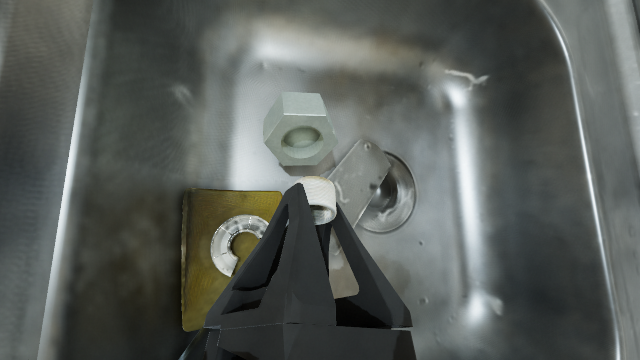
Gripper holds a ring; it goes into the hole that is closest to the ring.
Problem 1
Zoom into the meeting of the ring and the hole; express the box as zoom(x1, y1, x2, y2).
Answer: zoom(220, 110, 370, 260)
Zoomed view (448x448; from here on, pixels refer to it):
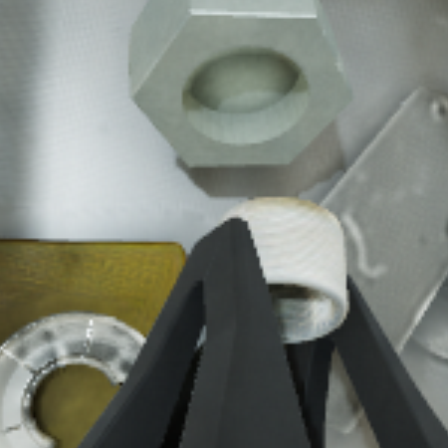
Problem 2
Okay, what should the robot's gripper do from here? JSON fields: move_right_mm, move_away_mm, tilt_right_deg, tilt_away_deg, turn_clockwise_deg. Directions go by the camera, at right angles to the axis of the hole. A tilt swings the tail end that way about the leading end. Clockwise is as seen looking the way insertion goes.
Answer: {"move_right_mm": -2.4, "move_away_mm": -8.9, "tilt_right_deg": 9, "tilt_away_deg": -1, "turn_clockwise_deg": 0}
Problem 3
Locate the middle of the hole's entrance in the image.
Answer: (246, 99)
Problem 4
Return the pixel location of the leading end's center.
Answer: (279, 235)
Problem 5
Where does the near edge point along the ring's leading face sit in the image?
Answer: (272, 195)
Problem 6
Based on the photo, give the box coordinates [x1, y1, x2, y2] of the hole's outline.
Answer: [182, 46, 309, 144]
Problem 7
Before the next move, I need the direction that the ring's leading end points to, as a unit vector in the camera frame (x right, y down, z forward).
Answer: [0.00, -0.79, 0.61]
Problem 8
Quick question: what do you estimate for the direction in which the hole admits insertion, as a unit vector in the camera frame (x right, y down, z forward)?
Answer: [-0.16, -0.77, 0.62]
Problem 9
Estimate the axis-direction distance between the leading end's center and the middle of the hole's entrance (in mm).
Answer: 37.5 mm
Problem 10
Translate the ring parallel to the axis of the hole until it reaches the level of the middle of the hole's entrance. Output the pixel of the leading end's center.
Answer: (259, 123)
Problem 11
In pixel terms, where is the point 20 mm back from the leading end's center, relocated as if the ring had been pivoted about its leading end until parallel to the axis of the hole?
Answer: (292, 311)
